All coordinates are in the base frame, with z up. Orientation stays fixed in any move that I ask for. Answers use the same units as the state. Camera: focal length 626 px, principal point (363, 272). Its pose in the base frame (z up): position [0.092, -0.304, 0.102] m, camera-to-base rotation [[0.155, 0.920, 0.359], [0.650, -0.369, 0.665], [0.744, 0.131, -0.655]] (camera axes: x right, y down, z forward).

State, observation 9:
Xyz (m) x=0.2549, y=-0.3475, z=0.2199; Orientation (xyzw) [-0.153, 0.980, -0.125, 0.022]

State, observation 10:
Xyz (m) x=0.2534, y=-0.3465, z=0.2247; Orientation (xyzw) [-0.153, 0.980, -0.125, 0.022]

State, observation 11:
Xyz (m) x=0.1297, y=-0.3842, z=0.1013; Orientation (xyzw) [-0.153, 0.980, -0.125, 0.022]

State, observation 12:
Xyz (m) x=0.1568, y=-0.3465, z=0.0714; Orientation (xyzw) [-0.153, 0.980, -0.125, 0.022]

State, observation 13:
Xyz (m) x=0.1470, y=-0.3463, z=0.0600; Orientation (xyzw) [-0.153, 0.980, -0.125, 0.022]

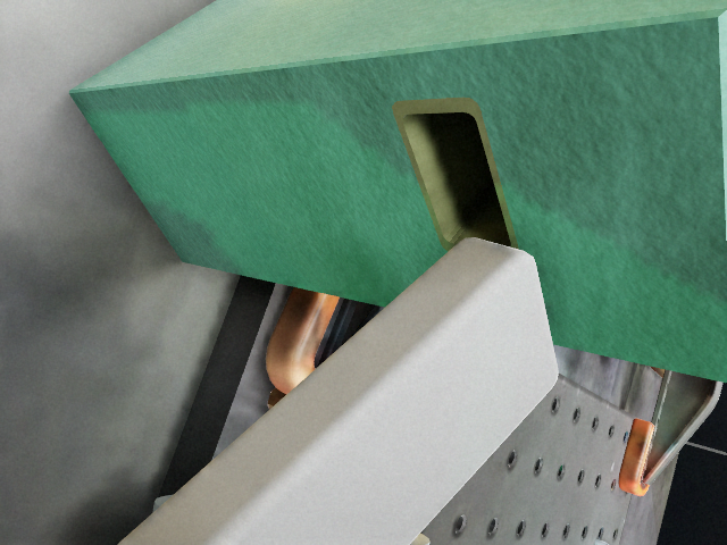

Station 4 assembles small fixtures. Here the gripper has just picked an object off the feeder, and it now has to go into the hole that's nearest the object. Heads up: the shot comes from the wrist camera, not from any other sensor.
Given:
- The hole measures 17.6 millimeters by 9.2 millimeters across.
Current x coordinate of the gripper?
0.1470 m
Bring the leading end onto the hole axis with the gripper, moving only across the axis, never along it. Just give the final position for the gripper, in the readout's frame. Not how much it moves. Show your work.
Now at x=0.1470, y=-0.3463, z=0.0600
Move by x=-0.0061, y=-0.0021, z=-0.0106
x: 0.1470 - 0.0061 = 0.1409
y: -0.3463 - 0.0021 = -0.3484
z: 0.0600 - 0.0106 = 0.0494
Final answer: x=0.1409, y=-0.3484, z=0.0494
